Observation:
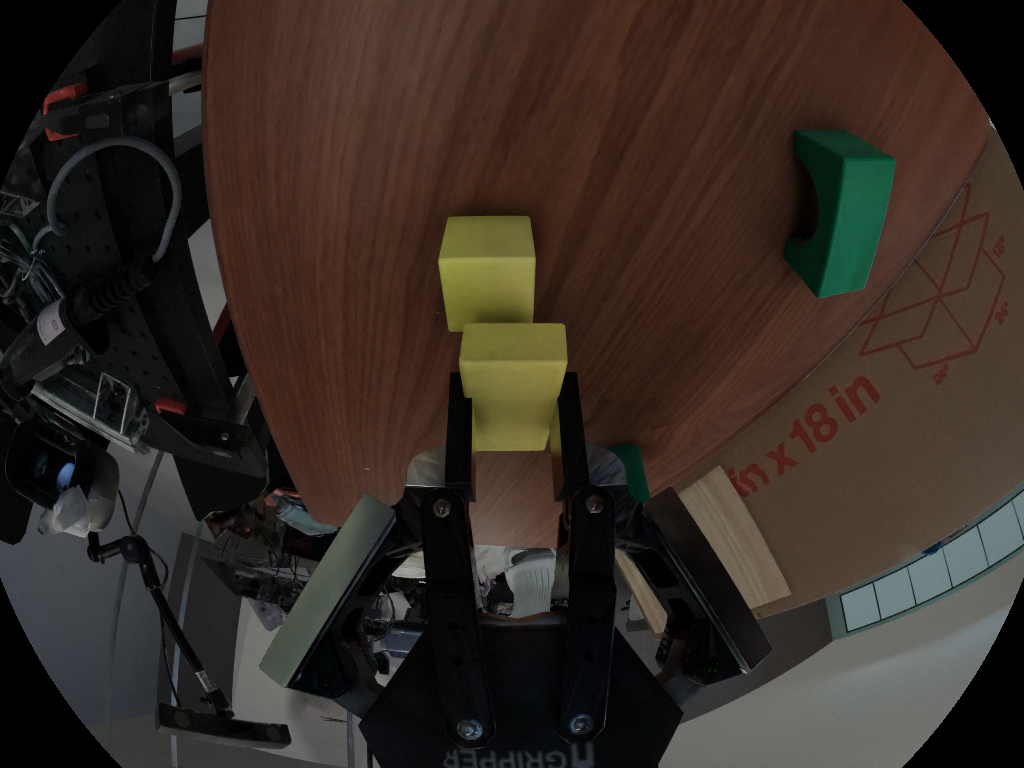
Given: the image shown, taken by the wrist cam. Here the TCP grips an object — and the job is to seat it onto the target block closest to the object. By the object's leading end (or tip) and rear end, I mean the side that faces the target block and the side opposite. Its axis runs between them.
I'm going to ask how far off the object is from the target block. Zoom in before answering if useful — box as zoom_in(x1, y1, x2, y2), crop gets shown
zoom_in(330, 200, 640, 510)
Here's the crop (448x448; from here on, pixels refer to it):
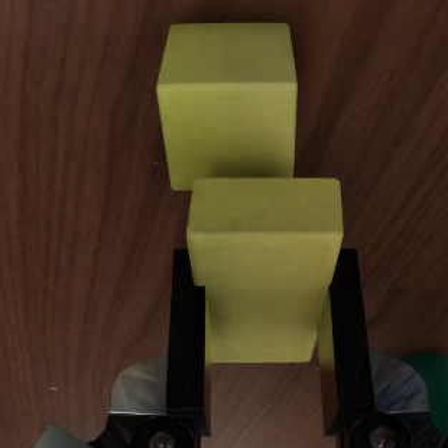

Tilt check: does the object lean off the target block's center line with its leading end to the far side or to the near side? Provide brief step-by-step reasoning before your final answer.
If it were straight, the object would be seen about 50° from end-on
It's seen about 57° from end-on
Its rear end leans 57 - 50 = 7° to the far side, so its leading end points to the near side
Final answer: Near side

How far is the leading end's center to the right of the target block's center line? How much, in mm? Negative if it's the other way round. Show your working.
Leading end at (263, 259), target block at (229, 142)
Gap along the axis ≈ 9.0 mm
Pushed straight on, it lands at (262, 231)
Its miss has a component of 31.6 px right
Scale that way ≈ 4.33 px/mm
Offset = 31.6 / 4.33 = 7.3 mm
Final answer: 7.3

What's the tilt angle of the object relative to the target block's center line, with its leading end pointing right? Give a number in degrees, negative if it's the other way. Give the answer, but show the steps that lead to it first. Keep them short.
Leading end at (263, 259)
10 mm back along its center line: (263, 295)
If it were straight, that would be at (264, 292)
The difference has a component of 0.2 px left
At about 4.37 px/mm, that's 0.2 / 4.37 = 0.0 mm
Its rear end leans asin(0.0 / 10) = 0° that way
Final answer: 0

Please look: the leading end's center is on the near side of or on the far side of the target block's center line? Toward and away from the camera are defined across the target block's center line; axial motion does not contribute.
Far side

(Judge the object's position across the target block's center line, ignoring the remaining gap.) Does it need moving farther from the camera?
No.

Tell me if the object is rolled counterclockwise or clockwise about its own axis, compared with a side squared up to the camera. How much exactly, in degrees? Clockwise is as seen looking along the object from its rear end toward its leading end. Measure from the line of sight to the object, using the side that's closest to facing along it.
Clockwise, 2°

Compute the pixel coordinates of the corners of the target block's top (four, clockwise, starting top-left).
(154, 86), (301, 83), (293, 192), (169, 193)

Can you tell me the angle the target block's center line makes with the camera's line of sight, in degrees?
38°

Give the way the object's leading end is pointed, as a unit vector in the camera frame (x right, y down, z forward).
[-0.02, -0.85, 0.53]
